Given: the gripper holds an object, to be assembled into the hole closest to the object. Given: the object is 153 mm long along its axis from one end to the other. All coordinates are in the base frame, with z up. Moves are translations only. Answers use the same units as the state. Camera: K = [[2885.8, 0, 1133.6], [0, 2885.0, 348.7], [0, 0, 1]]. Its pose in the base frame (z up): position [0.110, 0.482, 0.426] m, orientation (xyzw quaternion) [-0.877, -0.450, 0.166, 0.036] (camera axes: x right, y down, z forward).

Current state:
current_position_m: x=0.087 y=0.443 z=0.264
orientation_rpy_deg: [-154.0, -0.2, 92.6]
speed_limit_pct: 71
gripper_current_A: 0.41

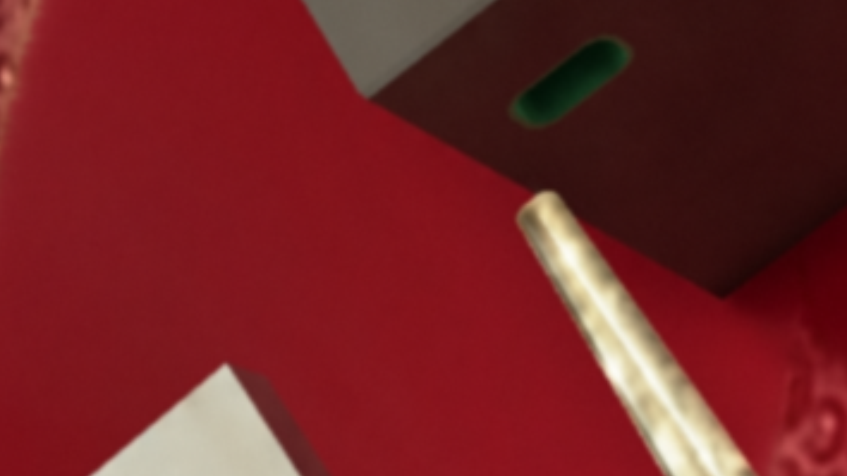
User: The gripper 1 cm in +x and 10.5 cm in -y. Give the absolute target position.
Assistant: x=0.097 y=0.338 z=0.264
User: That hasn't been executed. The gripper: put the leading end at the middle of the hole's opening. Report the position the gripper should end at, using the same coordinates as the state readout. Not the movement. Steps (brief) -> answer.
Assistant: Now at x=0.087 y=0.443 z=0.264
Move by x=-0.008 y=0.005 z=-0.004
x: 0.087 - 0.008 = 0.079
y: 0.443 + 0.005 = 0.448
z: 0.264 - 0.004 = 0.260
Answer: x=0.079 y=0.448 z=0.260
